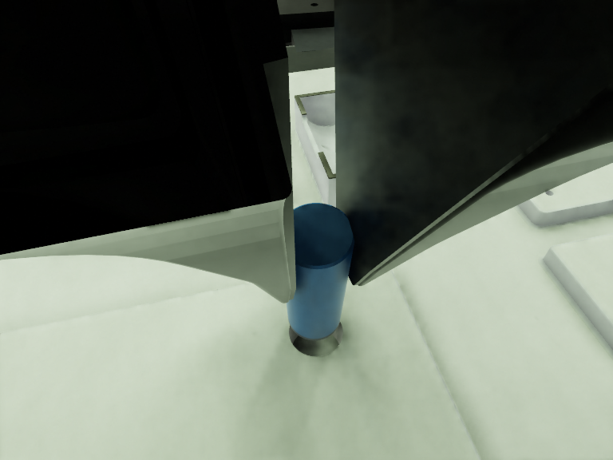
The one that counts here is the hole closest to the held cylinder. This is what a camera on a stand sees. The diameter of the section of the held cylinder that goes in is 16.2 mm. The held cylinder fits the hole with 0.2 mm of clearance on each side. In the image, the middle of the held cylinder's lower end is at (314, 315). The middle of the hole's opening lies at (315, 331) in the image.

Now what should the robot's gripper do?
Tilt the held cylinder's top 12° away from the camera, pivoting on its bottom. Move the held cylinder 1 mm right and 2 mm towards the camera. Then push it straight in.

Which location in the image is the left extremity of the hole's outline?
(289, 330)

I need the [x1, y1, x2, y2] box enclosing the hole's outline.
[289, 308, 342, 355]

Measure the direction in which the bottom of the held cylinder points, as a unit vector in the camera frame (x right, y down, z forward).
[0.00, 0.51, 0.86]

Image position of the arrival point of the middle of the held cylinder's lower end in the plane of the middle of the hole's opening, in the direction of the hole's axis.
(314, 325)

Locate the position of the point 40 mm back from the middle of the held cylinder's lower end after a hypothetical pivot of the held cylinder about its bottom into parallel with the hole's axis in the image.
(314, 226)

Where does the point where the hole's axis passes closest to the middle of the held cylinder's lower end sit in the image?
(316, 320)
